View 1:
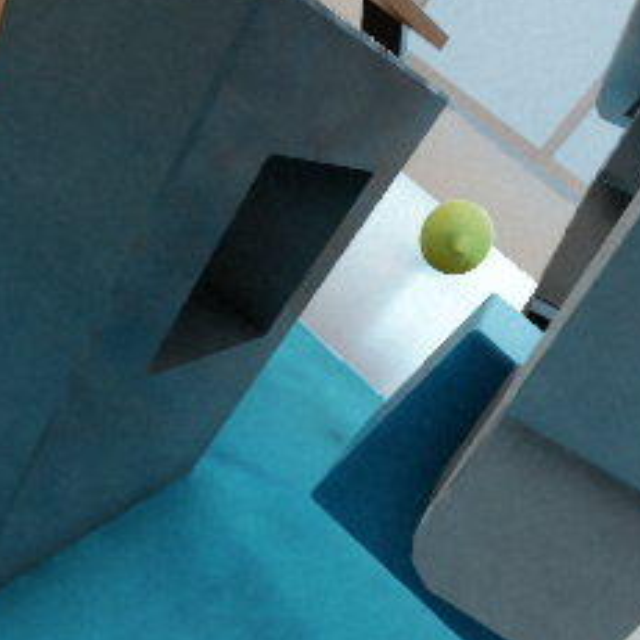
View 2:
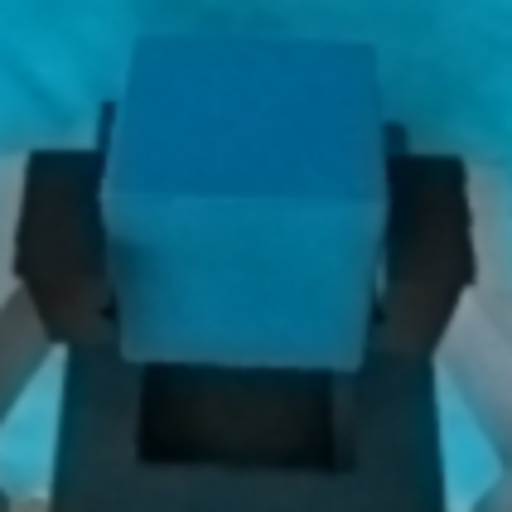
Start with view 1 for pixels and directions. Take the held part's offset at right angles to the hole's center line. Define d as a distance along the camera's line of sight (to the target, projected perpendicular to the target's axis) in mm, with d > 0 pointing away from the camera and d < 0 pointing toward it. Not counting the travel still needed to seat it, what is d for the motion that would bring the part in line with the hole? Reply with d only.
-2.3
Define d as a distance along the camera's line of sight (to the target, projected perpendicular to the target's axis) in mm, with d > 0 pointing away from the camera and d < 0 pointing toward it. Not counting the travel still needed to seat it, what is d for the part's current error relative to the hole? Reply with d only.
2.3
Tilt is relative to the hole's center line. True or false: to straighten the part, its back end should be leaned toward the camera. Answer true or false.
true
